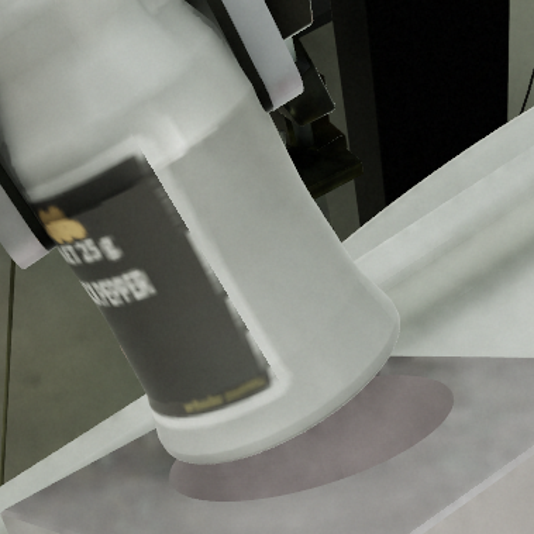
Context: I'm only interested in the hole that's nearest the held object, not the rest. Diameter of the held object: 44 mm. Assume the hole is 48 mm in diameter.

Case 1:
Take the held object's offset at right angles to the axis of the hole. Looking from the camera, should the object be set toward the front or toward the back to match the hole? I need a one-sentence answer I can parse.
It should be set toward the front.
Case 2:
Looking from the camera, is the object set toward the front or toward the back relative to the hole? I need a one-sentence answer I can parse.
It is set toward the back.
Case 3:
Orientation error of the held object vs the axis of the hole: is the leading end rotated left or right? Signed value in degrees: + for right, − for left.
12
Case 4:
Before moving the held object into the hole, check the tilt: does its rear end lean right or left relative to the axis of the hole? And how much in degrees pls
Left, 12 degrees
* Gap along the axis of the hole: 9 mm
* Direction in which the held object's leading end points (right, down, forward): [0.50, 0.76, 0.42]
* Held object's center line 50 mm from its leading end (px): (117, 108)
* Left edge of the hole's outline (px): (169, 475)
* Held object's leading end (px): (279, 379)
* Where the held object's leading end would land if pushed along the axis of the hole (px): (294, 429)
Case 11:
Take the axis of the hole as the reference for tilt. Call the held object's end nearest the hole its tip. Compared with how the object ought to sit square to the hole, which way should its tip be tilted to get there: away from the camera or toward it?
Toward it
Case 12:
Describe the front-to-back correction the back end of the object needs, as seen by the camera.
Leaning away from the camera
